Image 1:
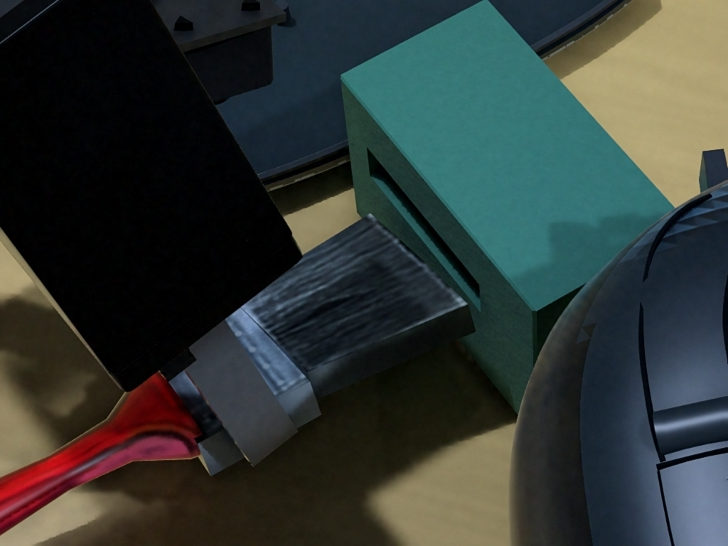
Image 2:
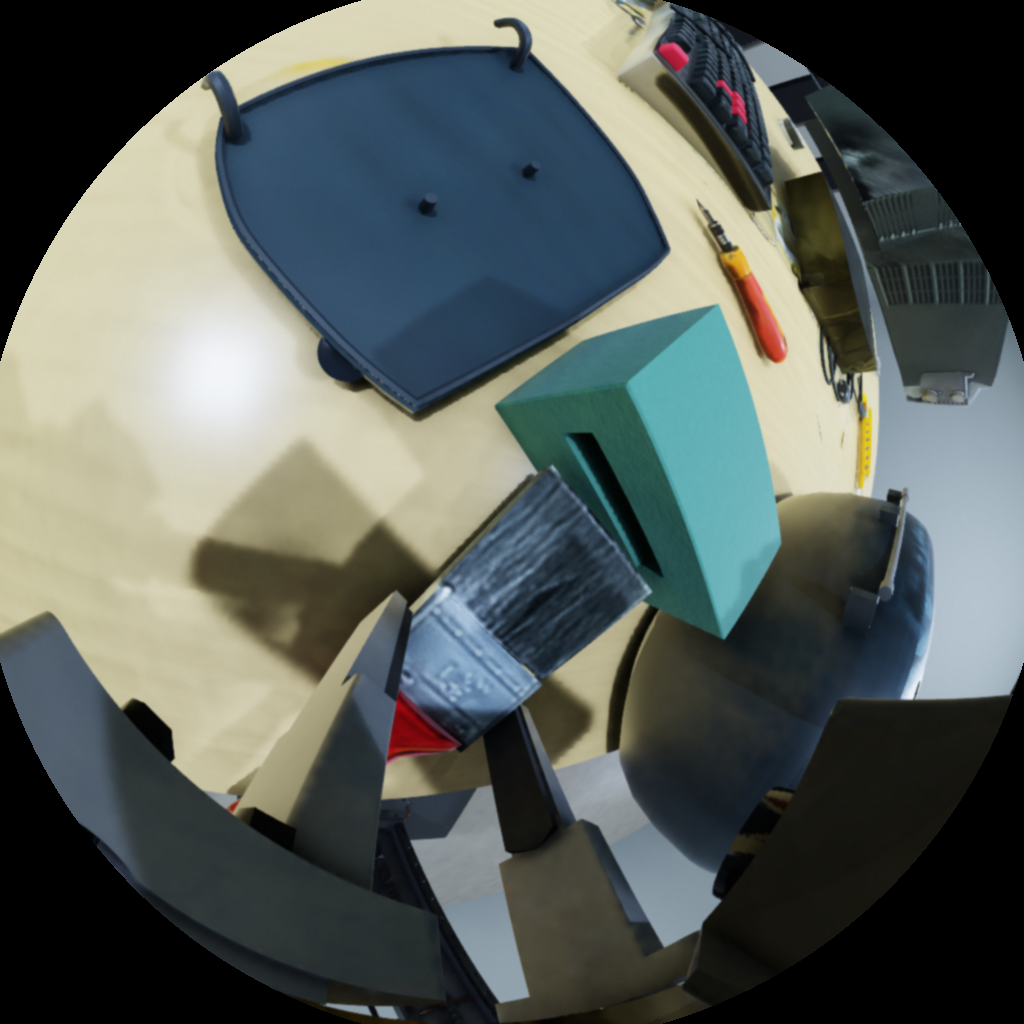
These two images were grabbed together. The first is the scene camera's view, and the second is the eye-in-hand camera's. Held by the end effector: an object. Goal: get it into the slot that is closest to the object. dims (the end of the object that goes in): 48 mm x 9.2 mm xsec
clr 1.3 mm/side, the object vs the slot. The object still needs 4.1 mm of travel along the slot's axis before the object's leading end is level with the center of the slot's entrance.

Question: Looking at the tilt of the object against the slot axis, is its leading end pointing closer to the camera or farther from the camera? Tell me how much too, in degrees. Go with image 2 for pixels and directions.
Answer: 1 degree closer
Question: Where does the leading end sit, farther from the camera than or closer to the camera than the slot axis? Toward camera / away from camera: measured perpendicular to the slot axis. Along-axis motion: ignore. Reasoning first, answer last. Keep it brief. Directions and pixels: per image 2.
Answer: Image 2: leading end at [600, 531], slot at [620, 512]
Image 1: leading end at [422, 270], slot at [422, 228]
Let g be the gap along the axis, d the offset away from image 2's camera, and s the offset to the right in image 2
s ≈ -0.3 mm
In image 2 it looks 8.0 mm out along the axis: 0.9 g + 0.44 d = 8.0
In image 1 it looks 9.1 mm across the axis (down is positive): 0.95 d + 0.32 s = 9.1
Solving: g = 4.2 mm, d = 9.7 mm
Answer: Farther
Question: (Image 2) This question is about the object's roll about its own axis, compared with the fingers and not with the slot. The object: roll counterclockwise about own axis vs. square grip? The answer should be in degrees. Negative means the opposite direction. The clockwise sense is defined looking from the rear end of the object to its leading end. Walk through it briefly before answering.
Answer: Across its leading end, its midline runs from [547, 466] to [644, 589]
Square in the fingers, that would run from [549, 465] to [641, 588]
So it's rolled about 4° counterclockwise
Answer: +4
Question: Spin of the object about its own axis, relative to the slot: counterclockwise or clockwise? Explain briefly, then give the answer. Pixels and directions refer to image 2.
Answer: Across its leading end, its midline runs from [547, 466] to [644, 589]
Matched to the slot, that would run from [560, 465] to [629, 584]
So it's rolled about 18° counterclockwise
Answer: Counterclockwise
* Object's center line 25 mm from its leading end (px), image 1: [336, 319]
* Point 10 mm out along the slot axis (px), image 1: [388, 247]
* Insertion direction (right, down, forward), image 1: [0.85, -0.47, 0.25]
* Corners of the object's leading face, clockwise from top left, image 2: [541, 468], [553, 463], [653, 591], [636, 587]
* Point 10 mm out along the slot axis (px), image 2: [596, 537]
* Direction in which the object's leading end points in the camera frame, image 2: [0.72, -0.66, 0.23]
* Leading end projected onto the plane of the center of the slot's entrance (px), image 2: [609, 522]
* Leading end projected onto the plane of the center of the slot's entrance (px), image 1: [437, 262]
